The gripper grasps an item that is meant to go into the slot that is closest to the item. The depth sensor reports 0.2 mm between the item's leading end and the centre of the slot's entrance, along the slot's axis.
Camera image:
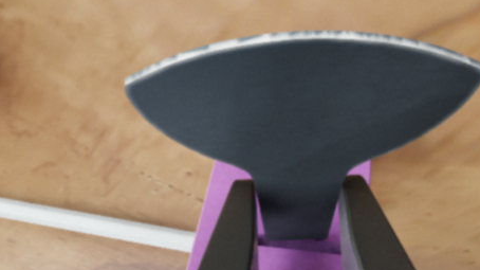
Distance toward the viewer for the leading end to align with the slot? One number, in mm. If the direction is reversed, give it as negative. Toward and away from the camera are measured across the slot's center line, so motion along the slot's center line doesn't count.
1.6
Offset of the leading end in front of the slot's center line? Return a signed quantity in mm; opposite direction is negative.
-1.6
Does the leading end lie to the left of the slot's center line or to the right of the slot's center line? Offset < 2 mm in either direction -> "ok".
ok
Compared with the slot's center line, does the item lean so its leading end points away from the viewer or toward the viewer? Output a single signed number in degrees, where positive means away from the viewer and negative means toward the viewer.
12
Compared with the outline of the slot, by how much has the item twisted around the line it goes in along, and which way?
Anticlockwise, 9°.
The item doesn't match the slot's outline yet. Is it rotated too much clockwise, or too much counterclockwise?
It's rotated too much counterclockwise.
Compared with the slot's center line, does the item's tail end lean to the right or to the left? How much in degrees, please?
right, 1°
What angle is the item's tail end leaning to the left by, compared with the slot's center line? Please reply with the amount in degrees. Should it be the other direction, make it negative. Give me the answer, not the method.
-1
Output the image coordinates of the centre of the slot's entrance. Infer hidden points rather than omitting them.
[298, 244]
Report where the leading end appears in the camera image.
[296, 237]
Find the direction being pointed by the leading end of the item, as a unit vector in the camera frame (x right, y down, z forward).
[0.05, 0.46, 0.89]
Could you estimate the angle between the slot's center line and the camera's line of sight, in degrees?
31°
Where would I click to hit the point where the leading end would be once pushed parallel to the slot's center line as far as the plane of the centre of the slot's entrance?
[296, 238]
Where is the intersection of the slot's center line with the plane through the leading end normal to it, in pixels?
[298, 243]
